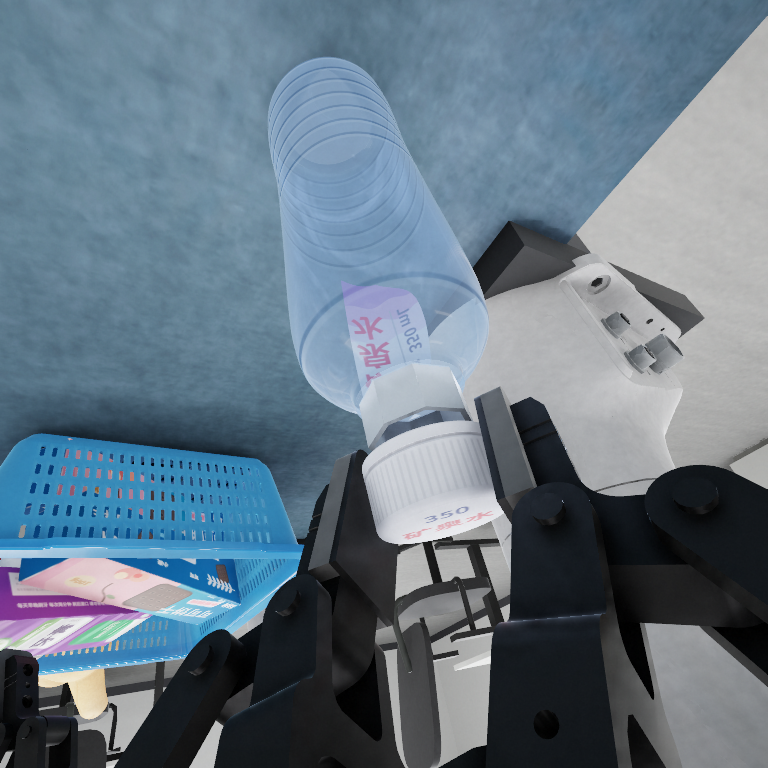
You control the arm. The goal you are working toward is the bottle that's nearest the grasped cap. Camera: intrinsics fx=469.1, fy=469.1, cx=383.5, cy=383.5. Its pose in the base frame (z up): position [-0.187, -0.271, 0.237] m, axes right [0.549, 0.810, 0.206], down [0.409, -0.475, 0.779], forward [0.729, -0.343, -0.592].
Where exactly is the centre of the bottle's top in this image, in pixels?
[422, 437]
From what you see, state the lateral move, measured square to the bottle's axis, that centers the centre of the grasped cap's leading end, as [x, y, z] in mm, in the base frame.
[0.2, 0.0, 0.0]
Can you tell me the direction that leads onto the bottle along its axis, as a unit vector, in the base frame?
[0.00, 0.00, -1.00]
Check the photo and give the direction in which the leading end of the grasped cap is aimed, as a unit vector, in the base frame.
[-0.08, 0.03, -1.00]
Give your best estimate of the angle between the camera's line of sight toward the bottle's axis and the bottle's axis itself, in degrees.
61.2°
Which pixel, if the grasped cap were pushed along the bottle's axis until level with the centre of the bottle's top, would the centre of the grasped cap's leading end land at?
[422, 437]
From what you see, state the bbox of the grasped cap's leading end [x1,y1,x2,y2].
[361, 419, 492, 482]
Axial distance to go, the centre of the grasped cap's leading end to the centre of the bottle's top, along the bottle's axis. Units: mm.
5 mm
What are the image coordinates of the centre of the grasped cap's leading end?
[427, 454]
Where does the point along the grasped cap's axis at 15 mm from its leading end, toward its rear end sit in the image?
[445, 513]
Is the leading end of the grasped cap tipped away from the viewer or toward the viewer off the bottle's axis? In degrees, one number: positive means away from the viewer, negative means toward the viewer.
-5.1
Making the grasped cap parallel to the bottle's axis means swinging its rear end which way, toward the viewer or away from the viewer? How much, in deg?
toward, 5.1°
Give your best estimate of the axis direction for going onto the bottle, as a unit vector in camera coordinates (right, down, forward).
[-0.21, -0.78, 0.59]
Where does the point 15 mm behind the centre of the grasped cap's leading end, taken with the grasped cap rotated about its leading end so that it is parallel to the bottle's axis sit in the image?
[445, 511]
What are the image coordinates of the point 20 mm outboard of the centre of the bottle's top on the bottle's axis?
[445, 512]
